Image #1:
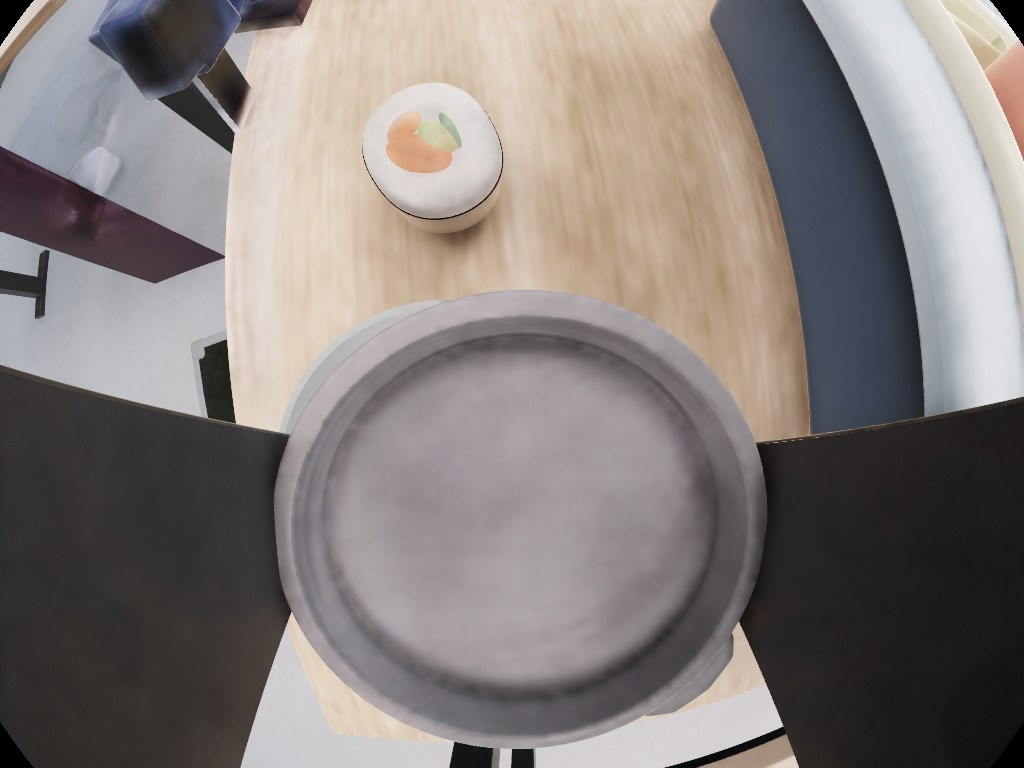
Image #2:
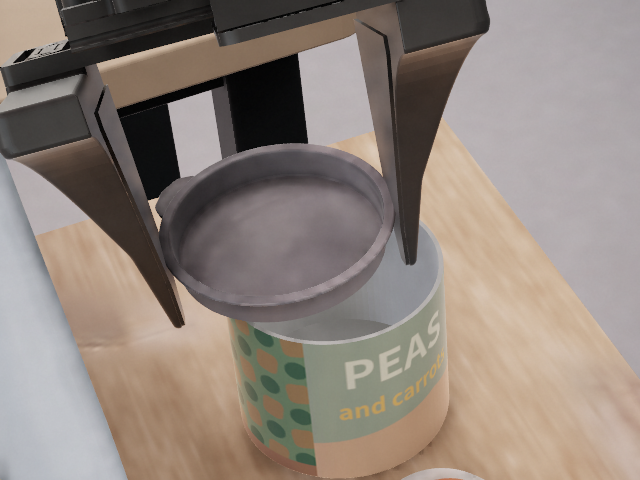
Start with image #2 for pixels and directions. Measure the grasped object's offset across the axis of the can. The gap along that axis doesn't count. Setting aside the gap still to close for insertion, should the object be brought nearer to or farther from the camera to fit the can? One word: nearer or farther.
nearer

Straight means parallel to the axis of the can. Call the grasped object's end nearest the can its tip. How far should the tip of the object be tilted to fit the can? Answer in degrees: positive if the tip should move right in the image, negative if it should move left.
-3°

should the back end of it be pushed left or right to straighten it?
right

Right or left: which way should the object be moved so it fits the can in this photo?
right

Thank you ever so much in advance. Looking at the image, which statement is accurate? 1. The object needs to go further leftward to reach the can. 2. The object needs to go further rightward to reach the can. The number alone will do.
2
